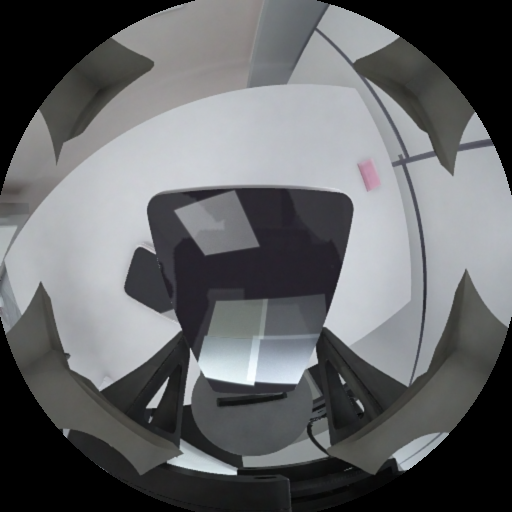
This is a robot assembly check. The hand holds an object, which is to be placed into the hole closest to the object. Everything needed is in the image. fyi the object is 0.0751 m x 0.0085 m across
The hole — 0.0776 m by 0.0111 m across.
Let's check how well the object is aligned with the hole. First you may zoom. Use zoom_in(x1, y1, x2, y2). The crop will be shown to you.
zoom_in(130, 170, 430, 470)
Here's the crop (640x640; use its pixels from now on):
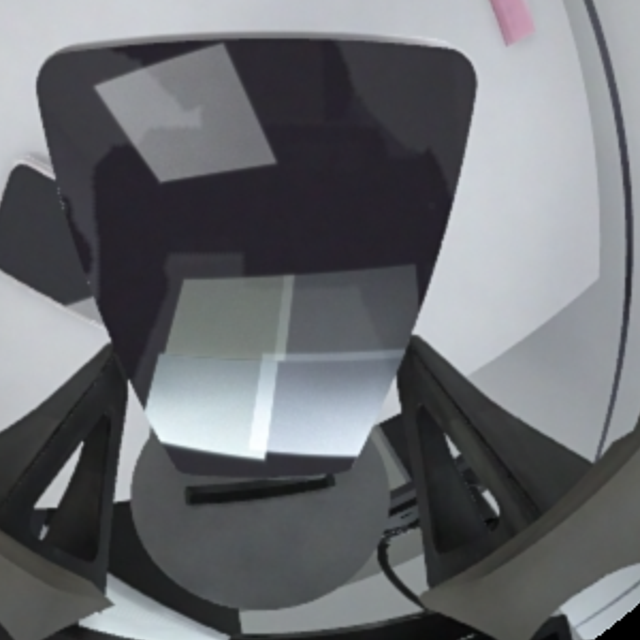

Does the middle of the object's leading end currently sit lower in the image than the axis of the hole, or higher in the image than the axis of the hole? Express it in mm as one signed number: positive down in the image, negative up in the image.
-1

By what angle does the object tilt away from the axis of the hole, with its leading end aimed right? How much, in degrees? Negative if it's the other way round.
1.5

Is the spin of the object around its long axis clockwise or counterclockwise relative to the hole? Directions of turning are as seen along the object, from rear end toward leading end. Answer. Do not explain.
clockwise

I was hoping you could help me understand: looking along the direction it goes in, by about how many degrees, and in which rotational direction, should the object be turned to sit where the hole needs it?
8.3° counterclockwise

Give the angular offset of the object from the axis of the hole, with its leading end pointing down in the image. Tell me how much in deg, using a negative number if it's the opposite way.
3.2
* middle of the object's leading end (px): [264, 469]
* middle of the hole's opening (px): [260, 489]
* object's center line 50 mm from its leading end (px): [262, 422]
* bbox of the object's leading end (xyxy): [184, 456, 344, 474]
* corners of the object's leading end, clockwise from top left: [186, 458], [342, 456], [344, 473], [184, 474]
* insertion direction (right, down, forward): [-0.02, 0.85, 0.52]
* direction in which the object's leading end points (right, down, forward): [0.00, 0.88, 0.47]

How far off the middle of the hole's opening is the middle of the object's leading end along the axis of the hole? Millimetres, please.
Unclear when looking along the axis: probably 32 to 55 mm. A look from the side would settle it.
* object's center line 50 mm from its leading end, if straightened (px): [266, 429]
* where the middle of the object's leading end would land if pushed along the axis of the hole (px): [263, 487]
